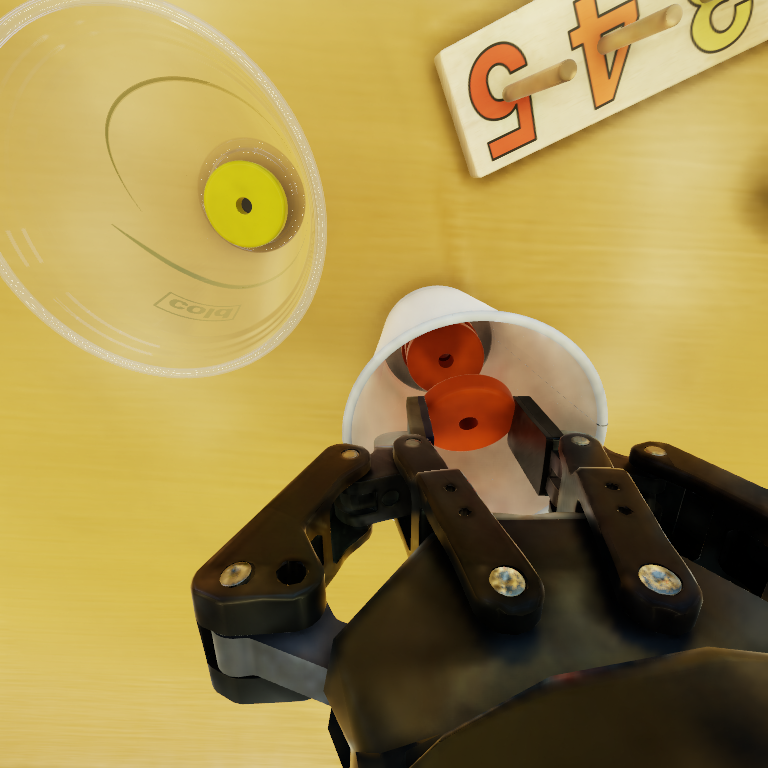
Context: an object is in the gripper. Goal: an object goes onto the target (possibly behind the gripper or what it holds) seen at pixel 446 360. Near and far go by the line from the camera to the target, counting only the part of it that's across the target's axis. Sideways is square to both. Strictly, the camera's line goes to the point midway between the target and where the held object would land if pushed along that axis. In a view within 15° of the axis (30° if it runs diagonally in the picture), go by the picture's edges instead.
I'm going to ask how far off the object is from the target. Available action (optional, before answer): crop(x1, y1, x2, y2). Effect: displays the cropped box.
crop(380, 280, 580, 480)
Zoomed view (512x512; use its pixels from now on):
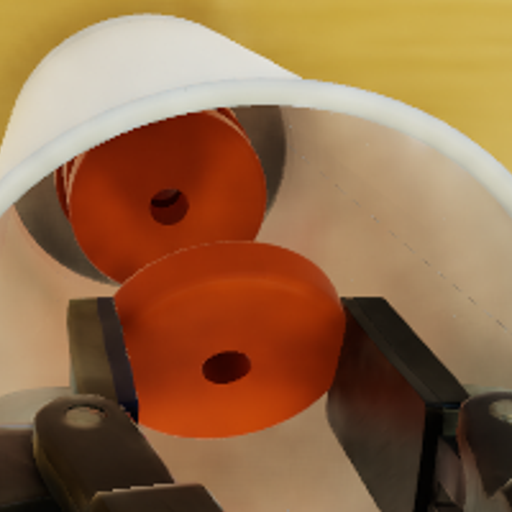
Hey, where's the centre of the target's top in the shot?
[169, 207]
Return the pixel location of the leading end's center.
[215, 323]
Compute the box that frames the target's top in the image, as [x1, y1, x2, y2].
[73, 112, 267, 295]
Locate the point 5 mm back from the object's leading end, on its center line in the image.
[221, 347]
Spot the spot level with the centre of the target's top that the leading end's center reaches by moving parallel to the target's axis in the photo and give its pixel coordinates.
[176, 223]
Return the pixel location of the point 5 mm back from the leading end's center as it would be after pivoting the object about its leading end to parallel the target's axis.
[222, 338]
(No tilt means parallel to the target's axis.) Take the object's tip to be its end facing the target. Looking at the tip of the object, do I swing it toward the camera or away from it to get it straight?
Away
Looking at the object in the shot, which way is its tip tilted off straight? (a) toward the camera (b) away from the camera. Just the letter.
a
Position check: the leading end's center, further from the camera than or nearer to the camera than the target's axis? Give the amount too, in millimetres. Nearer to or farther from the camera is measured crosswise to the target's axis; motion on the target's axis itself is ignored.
further, 4 mm
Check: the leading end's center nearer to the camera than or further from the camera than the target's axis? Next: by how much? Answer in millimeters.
further, 4 mm
